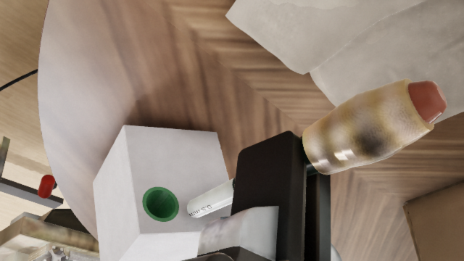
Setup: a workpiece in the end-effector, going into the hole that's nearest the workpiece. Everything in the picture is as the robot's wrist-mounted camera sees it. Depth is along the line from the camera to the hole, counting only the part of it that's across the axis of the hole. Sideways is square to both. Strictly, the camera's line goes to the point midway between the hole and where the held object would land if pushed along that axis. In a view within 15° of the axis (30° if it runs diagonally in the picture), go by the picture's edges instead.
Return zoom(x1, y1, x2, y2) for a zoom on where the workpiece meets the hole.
zoom(150, 120, 280, 250)
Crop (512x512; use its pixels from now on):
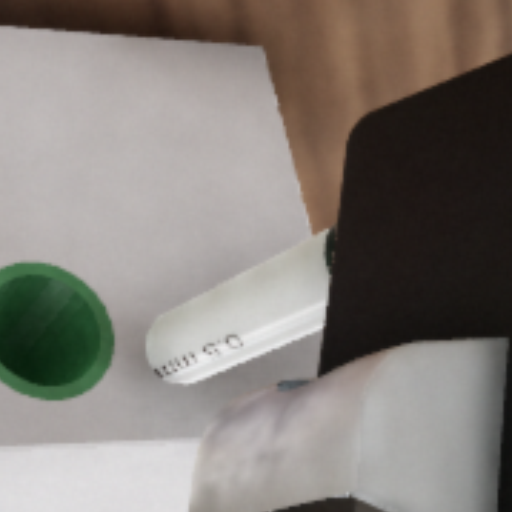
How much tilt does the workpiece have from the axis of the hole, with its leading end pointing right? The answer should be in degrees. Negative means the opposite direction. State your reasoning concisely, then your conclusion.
Leading end at (164, 355)
10 mm back along its center line: (242, 318)
If it were straight, that would be at (211, 302)
The difference has a component of 34.2 px right
At about 11.83 px/mm, that's 34.2 / 11.83 = 2.9 mm
Its rear end leans asin(2.9 / 10) = 17° that way, so its leading end points left
Final answer: -17
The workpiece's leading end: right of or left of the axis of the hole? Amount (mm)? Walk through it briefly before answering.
Leading end at (164, 355), hole at (43, 329)
Gap along the axis ≈ 1.7 mm
Pushed straight in, it lands at (156, 363)
Its miss has a component of 108.2 px right
Scale that way ≈ 11.41 px/mm
Offset = 108.2 / 11.41 = 9.5 mm
Final answer: right, 9.5 mm
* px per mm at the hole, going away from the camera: 9.8
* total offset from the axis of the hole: 10.7 mm
